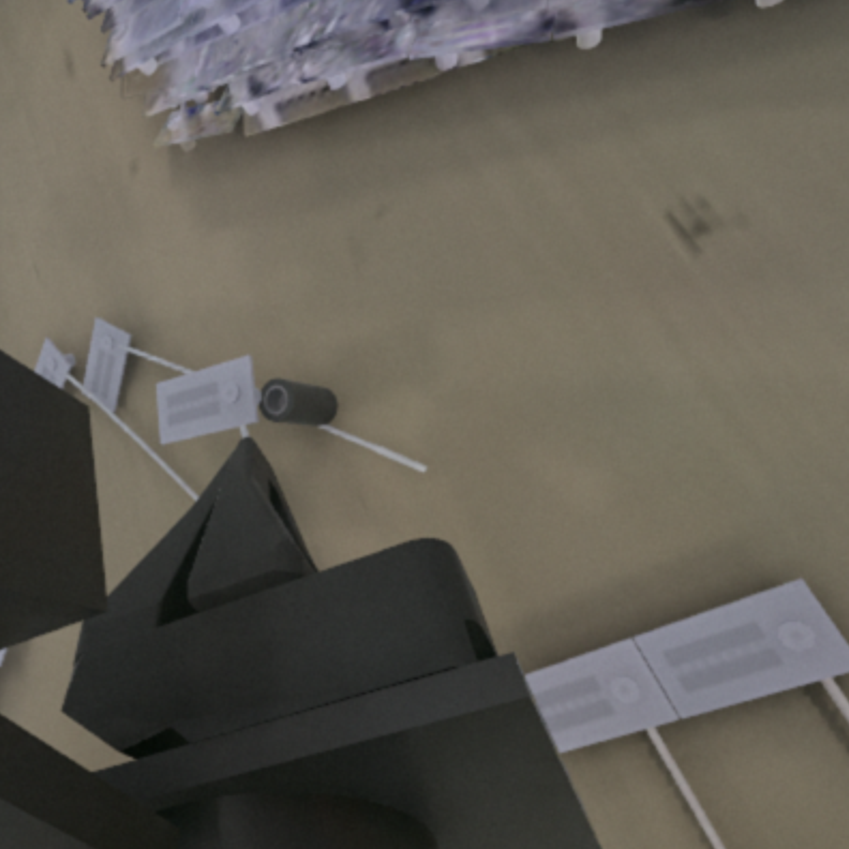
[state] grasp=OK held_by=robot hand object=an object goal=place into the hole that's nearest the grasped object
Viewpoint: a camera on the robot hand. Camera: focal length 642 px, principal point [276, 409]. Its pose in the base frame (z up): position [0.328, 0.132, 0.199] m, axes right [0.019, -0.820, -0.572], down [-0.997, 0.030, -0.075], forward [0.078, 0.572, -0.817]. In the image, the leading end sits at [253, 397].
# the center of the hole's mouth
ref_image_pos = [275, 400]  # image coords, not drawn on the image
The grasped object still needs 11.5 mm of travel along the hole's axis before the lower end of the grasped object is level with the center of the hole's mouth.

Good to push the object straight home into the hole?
Yes. It's lined up and straight, so slide it straight in.

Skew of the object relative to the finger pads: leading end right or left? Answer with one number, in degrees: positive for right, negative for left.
17

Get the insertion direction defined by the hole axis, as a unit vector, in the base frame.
[0.00, 0.00, -1.00]

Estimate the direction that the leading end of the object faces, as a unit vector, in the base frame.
[-0.03, 0.01, -1.00]

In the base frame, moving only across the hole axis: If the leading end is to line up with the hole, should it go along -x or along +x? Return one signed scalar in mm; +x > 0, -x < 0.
0.2

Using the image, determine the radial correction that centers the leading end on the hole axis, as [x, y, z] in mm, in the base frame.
[0.2, -0.5, 0.0]
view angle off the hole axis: 35°
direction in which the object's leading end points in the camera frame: [0.57, 0.10, 0.82]
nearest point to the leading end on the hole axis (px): [254, 396]
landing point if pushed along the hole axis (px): [274, 400]
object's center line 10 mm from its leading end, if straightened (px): [233, 394]
